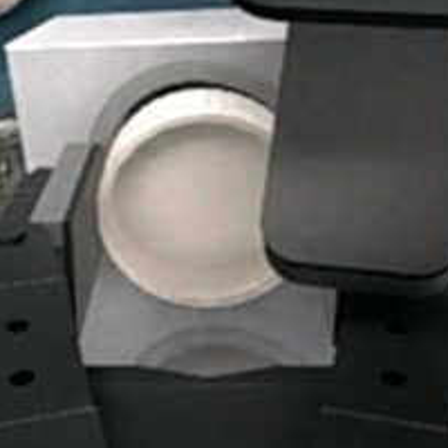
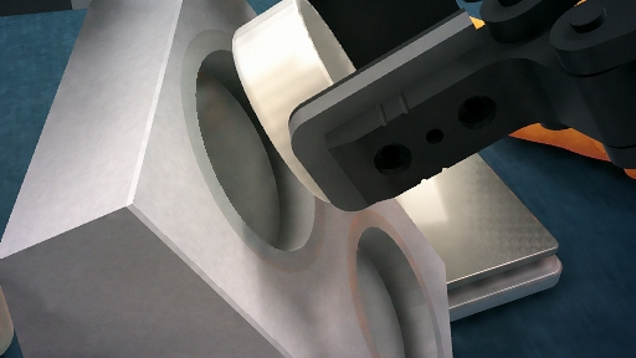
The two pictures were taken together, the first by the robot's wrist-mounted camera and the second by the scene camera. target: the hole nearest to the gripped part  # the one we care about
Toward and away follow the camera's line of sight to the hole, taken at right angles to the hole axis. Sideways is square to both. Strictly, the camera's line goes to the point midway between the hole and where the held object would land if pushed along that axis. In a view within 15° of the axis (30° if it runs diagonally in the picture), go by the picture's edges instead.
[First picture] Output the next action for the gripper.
Swing the gripped part's tail end 11 deg left and 6 deg to the far side, pivoting on its leading end. Move the gripped part 3.9 mm to the far side. Then push it straight in.
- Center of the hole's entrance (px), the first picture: (204, 179)
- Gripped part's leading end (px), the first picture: (205, 180)
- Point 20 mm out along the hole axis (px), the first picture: (181, 221)
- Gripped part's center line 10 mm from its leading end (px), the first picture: (205, 201)
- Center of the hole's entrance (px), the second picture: (260, 149)
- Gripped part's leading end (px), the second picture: (283, 119)
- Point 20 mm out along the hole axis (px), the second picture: (344, 113)
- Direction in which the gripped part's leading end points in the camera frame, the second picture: [-0.85, 0.47, 0.22]
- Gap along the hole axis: 7.3 mm
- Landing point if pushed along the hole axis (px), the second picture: (253, 131)
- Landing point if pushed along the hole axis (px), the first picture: (213, 166)
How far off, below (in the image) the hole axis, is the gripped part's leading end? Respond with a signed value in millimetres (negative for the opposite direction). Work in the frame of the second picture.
-3.9
